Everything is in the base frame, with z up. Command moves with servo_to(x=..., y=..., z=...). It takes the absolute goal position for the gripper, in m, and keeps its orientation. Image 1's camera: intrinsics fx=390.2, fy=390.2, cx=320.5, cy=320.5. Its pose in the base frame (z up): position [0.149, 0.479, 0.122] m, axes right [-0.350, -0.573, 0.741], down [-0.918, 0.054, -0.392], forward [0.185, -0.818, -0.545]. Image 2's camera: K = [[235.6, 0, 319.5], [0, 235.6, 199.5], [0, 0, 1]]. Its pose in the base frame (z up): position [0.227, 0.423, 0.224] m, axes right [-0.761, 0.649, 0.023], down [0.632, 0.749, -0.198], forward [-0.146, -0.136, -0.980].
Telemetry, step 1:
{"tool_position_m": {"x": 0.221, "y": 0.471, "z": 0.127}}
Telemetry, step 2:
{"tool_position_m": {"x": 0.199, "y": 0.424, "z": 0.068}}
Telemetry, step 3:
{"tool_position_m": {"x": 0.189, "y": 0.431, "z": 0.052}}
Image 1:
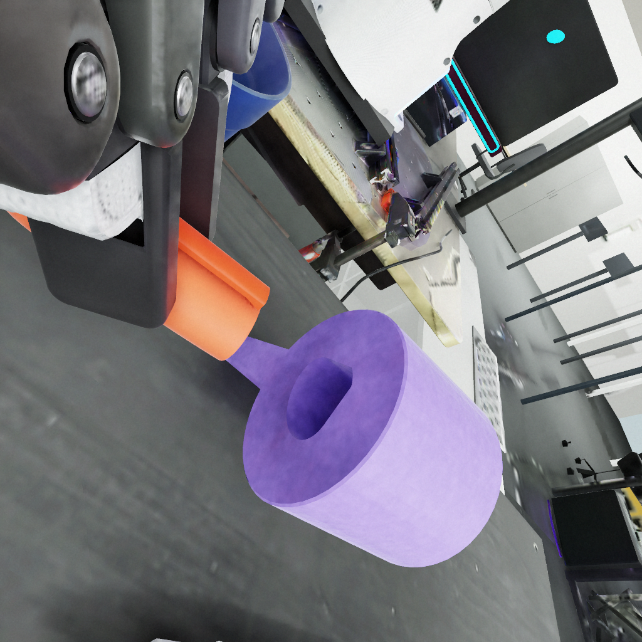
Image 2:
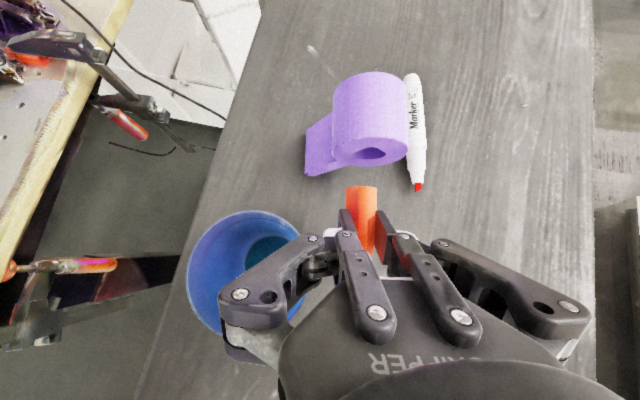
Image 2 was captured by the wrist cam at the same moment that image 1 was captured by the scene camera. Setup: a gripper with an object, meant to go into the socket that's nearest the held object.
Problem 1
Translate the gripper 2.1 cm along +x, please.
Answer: servo_to(x=0.210, y=0.431, z=0.052)
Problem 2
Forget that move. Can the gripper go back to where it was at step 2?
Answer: servo_to(x=0.199, y=0.424, z=0.068)
